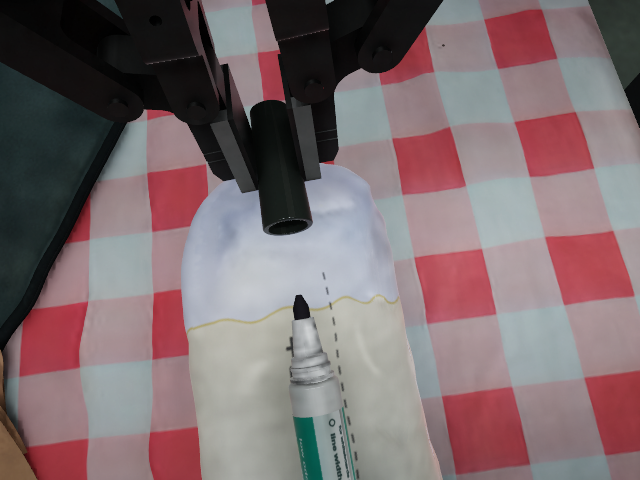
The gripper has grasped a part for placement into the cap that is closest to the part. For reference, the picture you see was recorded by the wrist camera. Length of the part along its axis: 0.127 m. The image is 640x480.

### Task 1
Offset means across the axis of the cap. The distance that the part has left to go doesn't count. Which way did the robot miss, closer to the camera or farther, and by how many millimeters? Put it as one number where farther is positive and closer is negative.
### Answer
+2 mm

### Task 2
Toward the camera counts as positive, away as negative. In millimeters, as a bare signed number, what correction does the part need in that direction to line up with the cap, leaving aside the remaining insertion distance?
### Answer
2

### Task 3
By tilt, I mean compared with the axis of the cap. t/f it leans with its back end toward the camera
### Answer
false

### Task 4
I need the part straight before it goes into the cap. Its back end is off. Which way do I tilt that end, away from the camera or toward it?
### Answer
Toward the camera.
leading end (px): (298, 294)
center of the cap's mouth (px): (288, 227)
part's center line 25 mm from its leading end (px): (312, 375)
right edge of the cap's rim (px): (307, 224)
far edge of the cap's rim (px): (289, 233)
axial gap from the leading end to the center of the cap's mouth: 22 mm
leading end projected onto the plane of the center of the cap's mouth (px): (287, 229)
